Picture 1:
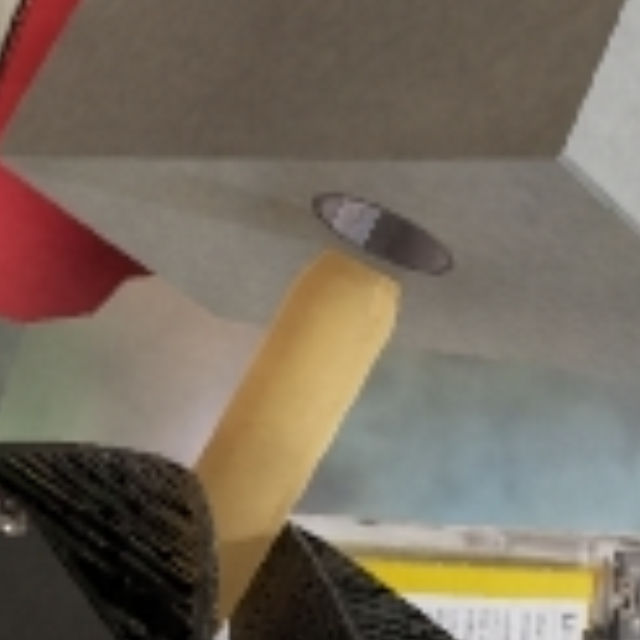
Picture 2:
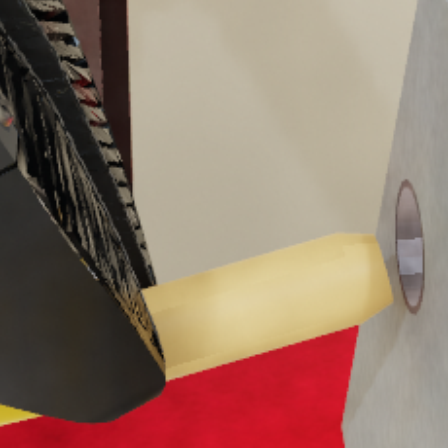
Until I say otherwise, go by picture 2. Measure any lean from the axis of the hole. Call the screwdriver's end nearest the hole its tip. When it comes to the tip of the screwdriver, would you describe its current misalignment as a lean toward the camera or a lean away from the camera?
Toward
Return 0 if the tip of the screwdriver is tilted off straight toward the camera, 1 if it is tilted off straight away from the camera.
0
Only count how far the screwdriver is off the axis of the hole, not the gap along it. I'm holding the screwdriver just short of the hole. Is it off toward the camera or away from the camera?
It's off away from the camera.
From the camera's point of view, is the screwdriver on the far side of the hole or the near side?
The far side
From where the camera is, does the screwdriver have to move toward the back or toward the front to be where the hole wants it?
front
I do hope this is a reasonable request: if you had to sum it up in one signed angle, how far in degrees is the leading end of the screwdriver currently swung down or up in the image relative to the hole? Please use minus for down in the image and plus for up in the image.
+12°
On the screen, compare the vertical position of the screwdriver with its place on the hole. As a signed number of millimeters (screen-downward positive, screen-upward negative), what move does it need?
-2.8 mm
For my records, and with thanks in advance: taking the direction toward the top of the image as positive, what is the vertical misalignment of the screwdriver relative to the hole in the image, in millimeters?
-2.8 mm
